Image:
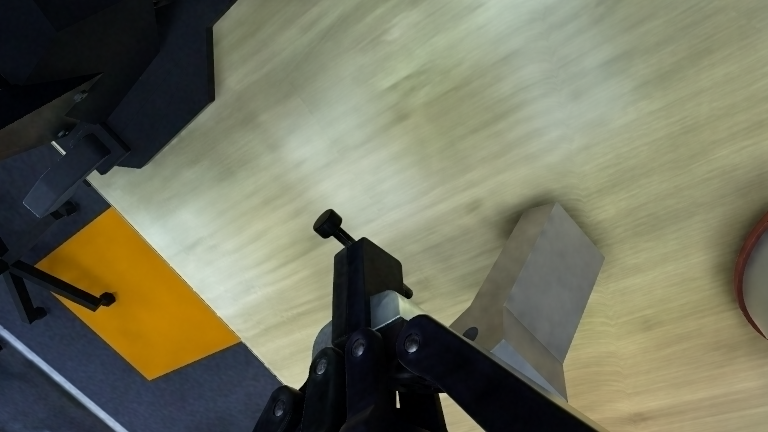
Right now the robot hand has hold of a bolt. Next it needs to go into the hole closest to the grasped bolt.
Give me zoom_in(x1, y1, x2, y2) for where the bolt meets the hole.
zoom_in(390, 290, 510, 410)
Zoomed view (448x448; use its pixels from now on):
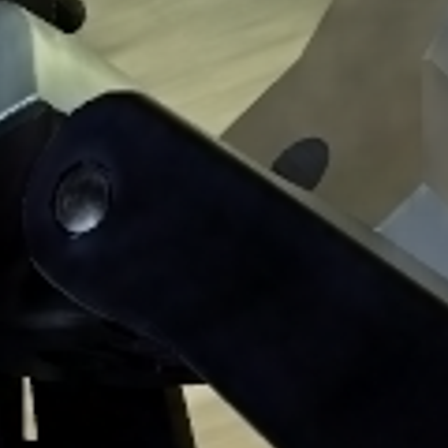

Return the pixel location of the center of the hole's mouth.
(295, 172)

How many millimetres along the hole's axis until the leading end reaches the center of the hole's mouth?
31 mm

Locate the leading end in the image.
(75, 21)

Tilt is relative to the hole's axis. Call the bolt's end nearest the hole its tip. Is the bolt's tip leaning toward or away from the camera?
It's leaning away from the camera.

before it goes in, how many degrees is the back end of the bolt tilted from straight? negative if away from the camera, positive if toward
+9°

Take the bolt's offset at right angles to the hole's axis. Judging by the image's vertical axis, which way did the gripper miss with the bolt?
Down

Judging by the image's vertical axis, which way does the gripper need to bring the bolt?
Up

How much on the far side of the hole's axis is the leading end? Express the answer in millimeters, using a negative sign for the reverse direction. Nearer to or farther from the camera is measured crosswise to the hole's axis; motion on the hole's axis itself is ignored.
-1

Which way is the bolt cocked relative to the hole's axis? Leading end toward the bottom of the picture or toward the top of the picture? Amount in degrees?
2° up

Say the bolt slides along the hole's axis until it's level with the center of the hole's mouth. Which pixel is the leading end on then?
(270, 207)
